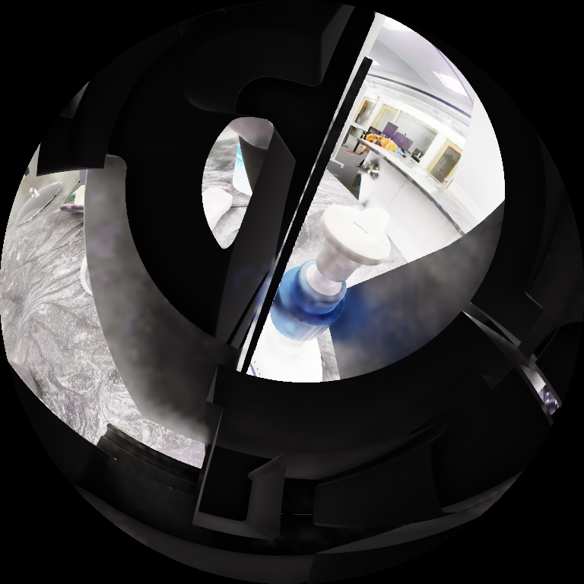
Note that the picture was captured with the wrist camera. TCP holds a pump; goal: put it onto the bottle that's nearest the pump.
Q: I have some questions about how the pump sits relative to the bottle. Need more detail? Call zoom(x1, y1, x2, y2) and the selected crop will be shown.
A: zoom(200, 190, 390, 380)
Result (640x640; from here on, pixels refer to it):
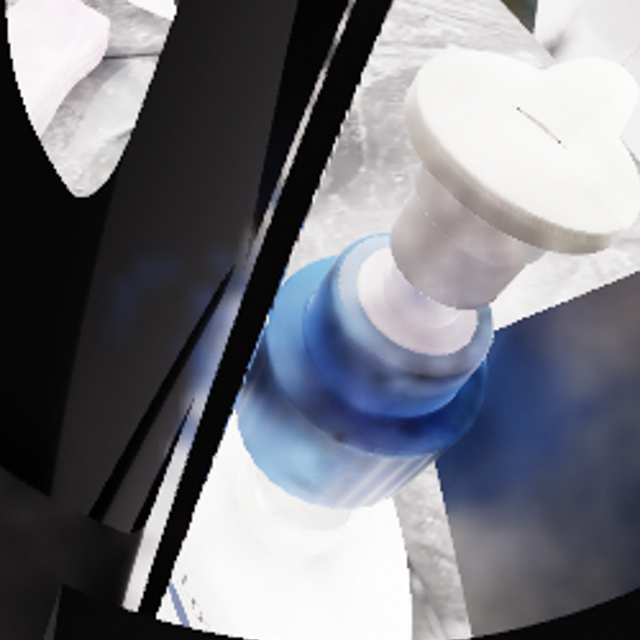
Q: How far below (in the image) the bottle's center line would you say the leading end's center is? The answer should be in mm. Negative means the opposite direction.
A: 2.7
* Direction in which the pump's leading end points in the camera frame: [-0.28, 0.52, 0.81]
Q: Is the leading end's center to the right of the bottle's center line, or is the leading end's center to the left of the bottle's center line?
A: Left
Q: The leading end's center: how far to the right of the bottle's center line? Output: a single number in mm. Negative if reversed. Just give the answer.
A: -6.1
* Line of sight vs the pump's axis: 32 degrees
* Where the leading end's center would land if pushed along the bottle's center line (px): (284, 482)
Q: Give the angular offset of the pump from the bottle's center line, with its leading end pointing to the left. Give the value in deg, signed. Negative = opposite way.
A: 0
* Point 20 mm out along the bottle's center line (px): (350, 430)
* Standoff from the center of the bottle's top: 29.7 mm
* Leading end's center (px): (333, 416)
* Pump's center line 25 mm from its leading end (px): (397, 327)
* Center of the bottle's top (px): (315, 472)
